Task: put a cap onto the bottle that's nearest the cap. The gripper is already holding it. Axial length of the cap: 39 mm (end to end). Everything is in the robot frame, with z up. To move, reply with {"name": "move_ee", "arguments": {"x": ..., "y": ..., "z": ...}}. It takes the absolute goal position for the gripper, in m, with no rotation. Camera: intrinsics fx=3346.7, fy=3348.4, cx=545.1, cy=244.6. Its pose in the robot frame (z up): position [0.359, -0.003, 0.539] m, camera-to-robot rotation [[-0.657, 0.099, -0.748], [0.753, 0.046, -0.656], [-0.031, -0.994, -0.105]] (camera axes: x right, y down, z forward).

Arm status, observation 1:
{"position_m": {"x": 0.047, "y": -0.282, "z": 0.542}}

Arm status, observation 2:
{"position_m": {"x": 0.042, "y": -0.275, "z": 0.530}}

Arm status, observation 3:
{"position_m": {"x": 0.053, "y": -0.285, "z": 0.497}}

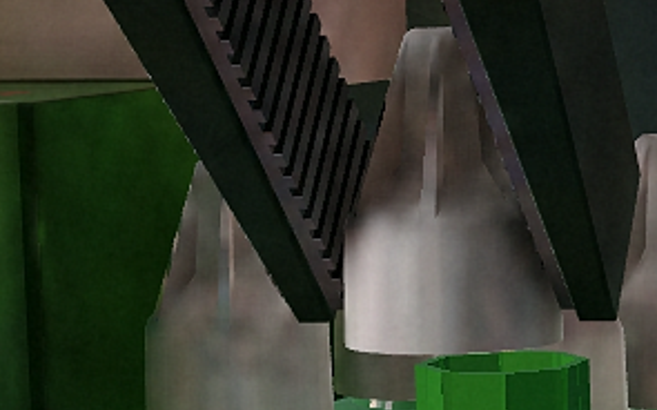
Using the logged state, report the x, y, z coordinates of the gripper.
{"x": 0.053, "y": -0.285, "z": 0.497}
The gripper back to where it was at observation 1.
{"name": "move_ee", "arguments": {"x": 0.047, "y": -0.282, "z": 0.542}}
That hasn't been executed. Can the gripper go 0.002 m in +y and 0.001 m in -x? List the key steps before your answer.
Now at {"x": 0.053, "y": -0.285, "z": 0.497}
Move by {"x": -0.001, "y": 0.002, "z": 0.000}
x: 0.053 - 0.001 = 0.052
y: -0.285 + 0.002 = -0.283
z: 0.497 + 0.000 = 0.497
Final answer: {"name": "move_ee", "arguments": {"x": 0.052, "y": -0.283, "z": 0.497}}
